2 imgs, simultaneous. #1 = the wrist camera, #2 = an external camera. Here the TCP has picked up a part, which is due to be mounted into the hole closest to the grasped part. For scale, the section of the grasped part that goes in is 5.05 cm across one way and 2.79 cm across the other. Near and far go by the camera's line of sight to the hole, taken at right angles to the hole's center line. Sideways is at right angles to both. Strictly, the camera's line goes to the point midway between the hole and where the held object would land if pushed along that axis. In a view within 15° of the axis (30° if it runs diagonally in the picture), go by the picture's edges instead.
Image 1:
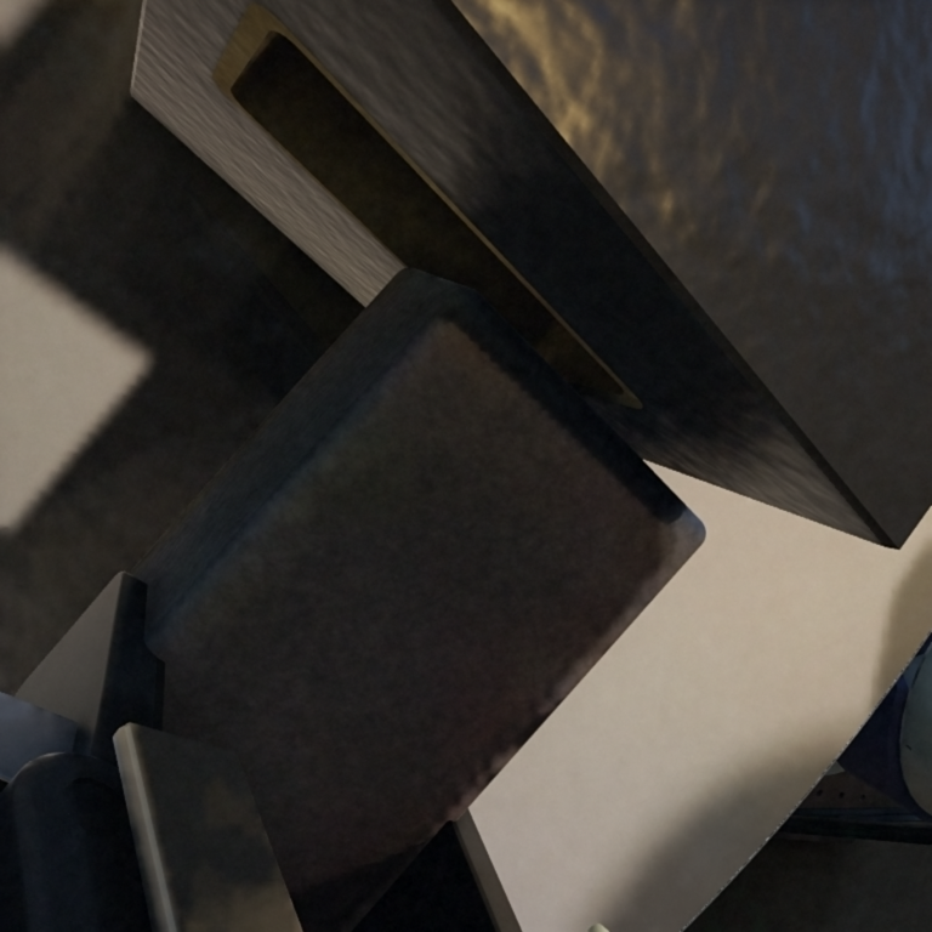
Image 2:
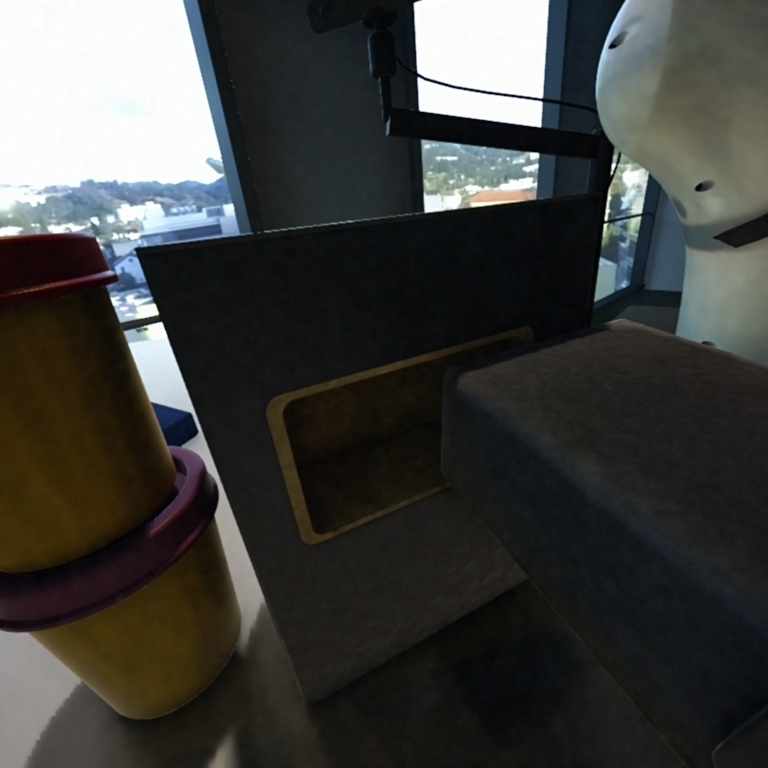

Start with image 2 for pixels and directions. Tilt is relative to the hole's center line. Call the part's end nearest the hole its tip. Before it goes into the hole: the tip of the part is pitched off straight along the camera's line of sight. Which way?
Toward the lens
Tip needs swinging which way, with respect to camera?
Away from the camera.
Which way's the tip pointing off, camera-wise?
Toward the camera.
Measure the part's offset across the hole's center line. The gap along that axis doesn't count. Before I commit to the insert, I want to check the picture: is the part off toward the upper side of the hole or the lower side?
It's off toward the upper side in the picture.
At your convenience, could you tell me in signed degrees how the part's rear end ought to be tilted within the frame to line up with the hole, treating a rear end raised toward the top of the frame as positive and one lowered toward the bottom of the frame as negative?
+5°
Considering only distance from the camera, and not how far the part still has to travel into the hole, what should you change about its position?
Move it closer to the camera
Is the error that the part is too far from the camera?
Yes
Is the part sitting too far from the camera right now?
Yes
